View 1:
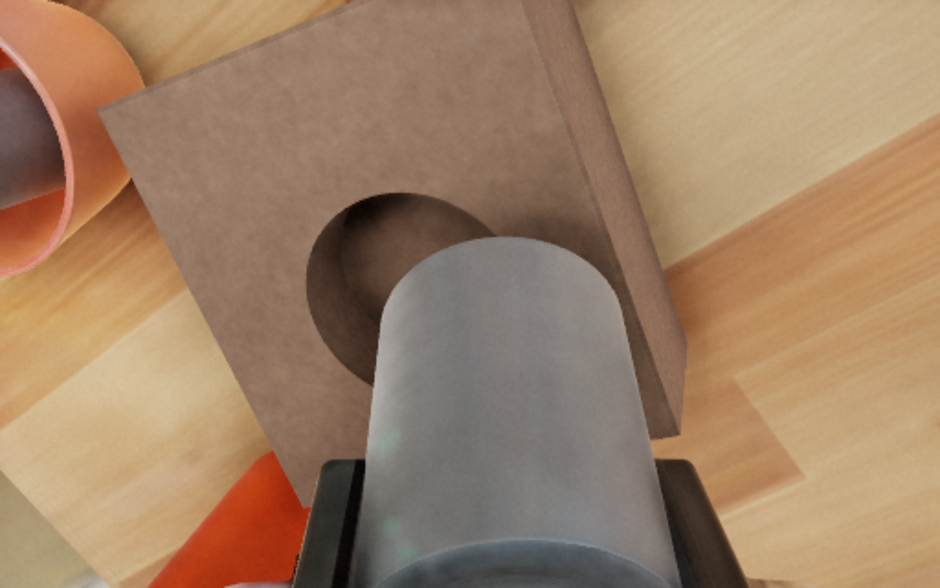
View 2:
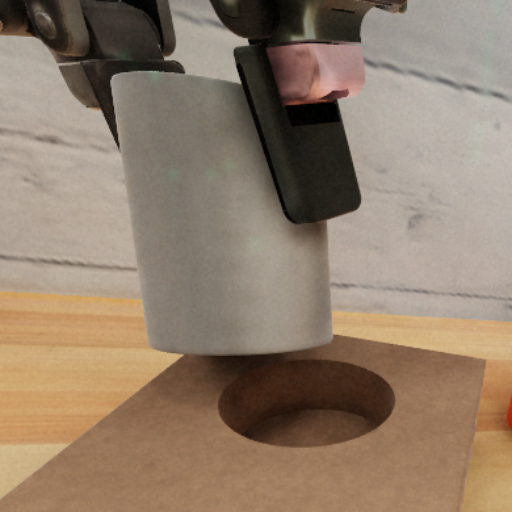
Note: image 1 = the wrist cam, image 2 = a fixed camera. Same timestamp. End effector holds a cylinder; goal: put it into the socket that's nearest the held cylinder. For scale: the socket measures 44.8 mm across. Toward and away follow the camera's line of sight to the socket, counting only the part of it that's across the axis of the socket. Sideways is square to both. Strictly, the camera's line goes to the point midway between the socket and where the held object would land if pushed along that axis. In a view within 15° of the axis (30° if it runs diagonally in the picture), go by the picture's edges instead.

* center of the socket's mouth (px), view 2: [312, 398]
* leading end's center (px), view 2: [247, 341]
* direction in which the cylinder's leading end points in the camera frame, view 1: [-0.01, -0.61, 0.79]
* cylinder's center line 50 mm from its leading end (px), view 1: [513, 571]
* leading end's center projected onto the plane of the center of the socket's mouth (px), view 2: [251, 376]
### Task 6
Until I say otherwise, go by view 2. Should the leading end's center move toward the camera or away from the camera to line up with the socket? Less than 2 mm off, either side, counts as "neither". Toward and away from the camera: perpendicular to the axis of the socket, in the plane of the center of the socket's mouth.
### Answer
toward
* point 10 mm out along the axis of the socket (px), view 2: [311, 368]
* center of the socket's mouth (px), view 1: [413, 302]
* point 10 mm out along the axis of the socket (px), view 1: [397, 325]
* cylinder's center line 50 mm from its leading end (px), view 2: [230, 150]
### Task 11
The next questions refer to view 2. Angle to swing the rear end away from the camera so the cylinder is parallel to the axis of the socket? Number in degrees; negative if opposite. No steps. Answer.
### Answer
-19
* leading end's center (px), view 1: [501, 334]
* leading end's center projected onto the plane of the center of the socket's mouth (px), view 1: [514, 306]
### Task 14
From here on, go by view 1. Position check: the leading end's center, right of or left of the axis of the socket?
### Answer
right
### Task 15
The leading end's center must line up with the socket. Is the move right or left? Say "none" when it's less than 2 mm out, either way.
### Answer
left
